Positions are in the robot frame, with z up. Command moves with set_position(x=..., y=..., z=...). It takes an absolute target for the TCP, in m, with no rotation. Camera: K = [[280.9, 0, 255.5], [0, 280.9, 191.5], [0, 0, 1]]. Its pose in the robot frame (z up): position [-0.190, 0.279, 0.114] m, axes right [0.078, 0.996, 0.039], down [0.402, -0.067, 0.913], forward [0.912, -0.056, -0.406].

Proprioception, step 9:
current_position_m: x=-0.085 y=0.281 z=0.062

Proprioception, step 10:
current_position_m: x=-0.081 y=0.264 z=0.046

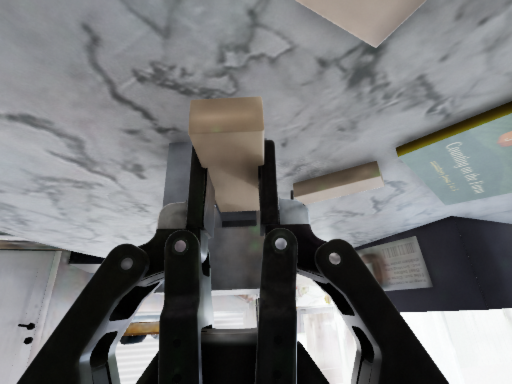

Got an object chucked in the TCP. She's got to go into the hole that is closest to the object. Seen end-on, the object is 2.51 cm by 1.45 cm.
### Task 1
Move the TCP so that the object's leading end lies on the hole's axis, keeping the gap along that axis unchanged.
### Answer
set_position(x=-0.081, y=0.259, z=0.050)
